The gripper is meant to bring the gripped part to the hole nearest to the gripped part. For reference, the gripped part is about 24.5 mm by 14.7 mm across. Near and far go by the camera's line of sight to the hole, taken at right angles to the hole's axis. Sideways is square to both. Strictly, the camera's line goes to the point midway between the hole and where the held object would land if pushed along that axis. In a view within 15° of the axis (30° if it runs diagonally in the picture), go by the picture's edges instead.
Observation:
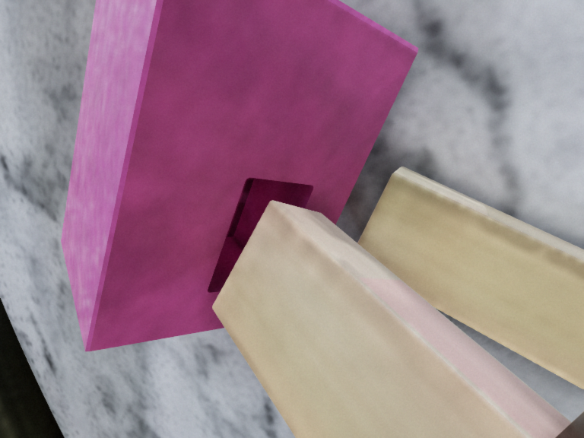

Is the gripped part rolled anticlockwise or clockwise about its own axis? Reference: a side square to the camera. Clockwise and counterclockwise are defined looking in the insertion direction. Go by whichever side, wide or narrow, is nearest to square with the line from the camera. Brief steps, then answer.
Across its leading end, its midline runs from [239, 306] to [297, 205]
Square to the camera, that would run from [219, 301] to [312, 217]
So it's rolled about 29° anticlockwise
Answer: Anticlockwise

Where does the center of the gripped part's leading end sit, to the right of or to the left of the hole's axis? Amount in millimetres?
Left, 1.5 mm

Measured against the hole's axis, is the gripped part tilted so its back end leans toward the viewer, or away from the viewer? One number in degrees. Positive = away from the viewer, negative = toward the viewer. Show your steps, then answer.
If it were straight, the gripped part would be seen about 50° from end-on
It's seen about 53° from end-on
Its back end leans 53 - 50 = 3° away from the viewer, so its leading end points toward the viewer
Answer: +3

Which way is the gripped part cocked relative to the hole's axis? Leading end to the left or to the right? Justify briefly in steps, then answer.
Leading end at [267, 258]
30 mm back along its center line: [376, 381]
If it were straight, that would be at [370, 383]
The difference has a component of 5.9 px to the right
At about 7.01 px/mm, that's 5.9 / 7.01 = 0.8 mm
Its back end leans asin(0.8 / 30) = 2° that way, so its leading end points to the left
Answer: Left

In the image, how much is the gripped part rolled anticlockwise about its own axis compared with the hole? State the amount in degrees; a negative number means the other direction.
-10

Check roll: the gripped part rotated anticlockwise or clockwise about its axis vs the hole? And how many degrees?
Clockwise, 10°

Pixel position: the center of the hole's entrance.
[260, 239]

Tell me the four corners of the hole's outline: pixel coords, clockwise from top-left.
[246, 177], [314, 185], [271, 286], [206, 292]

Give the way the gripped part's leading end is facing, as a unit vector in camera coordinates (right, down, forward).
[-0.57, -0.53, 0.63]

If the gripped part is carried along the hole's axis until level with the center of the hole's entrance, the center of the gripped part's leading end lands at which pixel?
[255, 244]

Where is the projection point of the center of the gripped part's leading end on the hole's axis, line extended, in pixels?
[272, 252]
